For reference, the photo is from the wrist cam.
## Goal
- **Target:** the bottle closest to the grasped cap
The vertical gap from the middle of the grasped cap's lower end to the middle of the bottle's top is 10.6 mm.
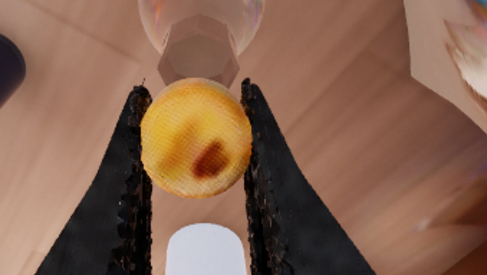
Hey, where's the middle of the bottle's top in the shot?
[197, 68]
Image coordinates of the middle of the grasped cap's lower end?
[195, 127]
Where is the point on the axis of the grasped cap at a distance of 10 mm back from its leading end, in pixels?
[195, 136]
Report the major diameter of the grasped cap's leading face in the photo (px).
100
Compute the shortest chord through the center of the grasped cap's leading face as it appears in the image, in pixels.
96
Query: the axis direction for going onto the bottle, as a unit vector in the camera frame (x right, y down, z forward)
[0.07, -0.53, 0.84]
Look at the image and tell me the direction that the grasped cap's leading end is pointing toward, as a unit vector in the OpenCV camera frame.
[0.06, -0.22, 0.97]
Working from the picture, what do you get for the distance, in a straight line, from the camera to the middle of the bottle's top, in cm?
12.0 cm
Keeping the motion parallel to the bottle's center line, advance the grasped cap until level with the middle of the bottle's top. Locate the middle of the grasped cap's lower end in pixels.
[196, 109]
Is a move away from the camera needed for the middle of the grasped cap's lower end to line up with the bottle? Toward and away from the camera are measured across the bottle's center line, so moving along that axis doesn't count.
no
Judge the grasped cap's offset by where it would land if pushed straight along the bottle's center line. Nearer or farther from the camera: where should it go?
nearer
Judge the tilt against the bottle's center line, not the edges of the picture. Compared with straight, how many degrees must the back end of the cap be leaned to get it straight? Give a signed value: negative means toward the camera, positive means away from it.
+19.3°
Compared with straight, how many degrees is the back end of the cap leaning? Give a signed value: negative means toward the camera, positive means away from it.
-19.3°
